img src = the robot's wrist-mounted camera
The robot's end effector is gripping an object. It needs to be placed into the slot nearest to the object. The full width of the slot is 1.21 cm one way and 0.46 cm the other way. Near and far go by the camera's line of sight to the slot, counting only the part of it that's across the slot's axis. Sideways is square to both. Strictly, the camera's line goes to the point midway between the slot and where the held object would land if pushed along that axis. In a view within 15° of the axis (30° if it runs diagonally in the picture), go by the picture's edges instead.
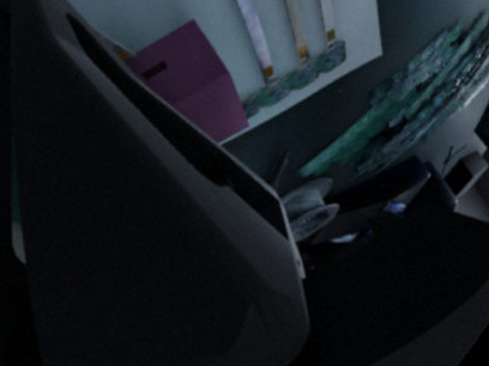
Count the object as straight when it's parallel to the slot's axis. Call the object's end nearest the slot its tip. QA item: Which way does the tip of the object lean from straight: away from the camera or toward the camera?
The tip leans 19° away from the camera.

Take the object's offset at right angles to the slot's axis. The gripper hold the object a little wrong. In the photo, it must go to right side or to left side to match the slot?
Right side

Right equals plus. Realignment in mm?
7 mm
